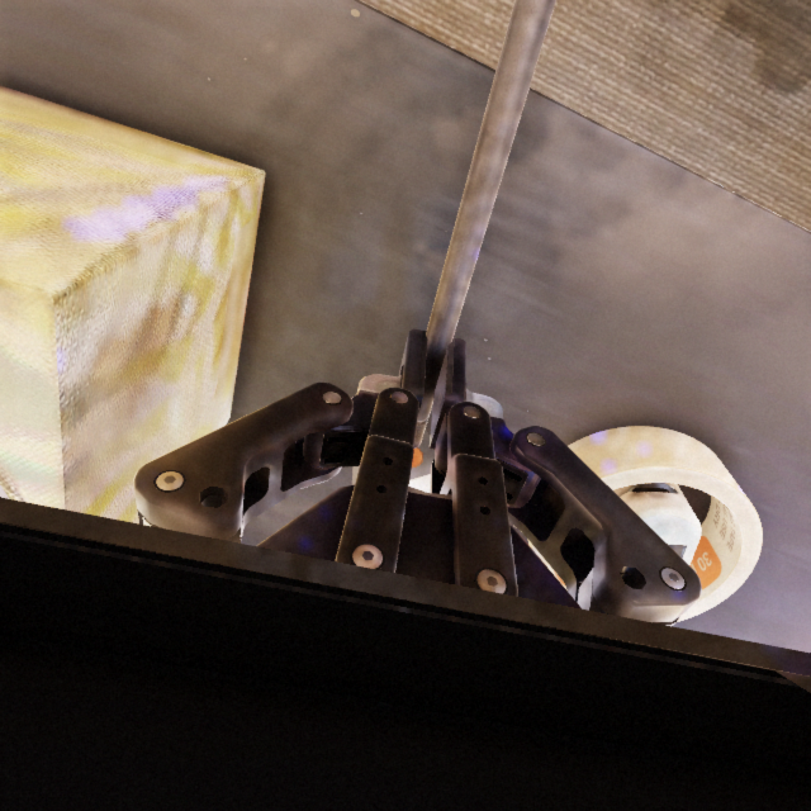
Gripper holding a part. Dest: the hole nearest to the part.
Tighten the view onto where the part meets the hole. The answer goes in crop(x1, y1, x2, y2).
crop(350, 370, 480, 500)
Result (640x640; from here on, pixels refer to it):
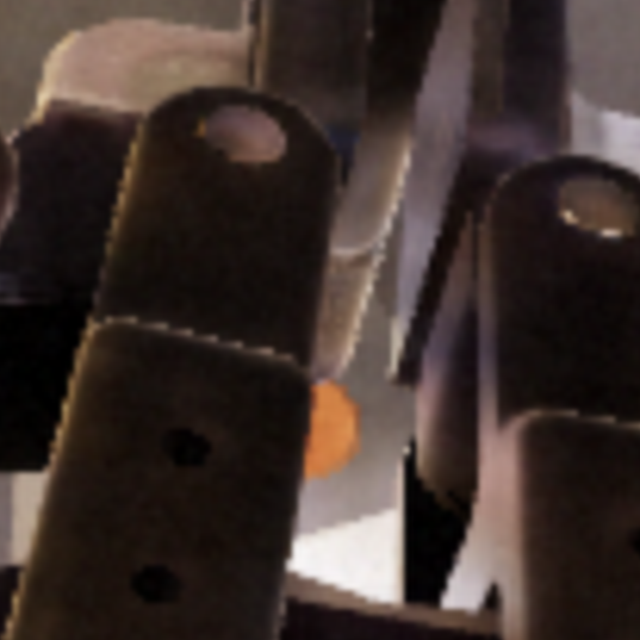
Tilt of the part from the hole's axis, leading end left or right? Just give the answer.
Left
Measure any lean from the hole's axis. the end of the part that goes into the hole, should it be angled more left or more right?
right
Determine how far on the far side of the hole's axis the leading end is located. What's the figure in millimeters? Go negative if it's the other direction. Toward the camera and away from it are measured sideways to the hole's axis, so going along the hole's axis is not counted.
5
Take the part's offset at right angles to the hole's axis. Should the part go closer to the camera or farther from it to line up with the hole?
Closer
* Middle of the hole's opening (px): (273, 417)
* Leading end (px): (290, 351)
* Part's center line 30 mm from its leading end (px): (373, 65)
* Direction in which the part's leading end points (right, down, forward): [-0.20, 0.74, 0.64]
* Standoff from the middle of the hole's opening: 3 mm
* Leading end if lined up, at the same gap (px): (276, 394)
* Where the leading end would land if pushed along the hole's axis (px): (287, 374)
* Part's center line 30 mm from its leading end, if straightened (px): (334, 71)
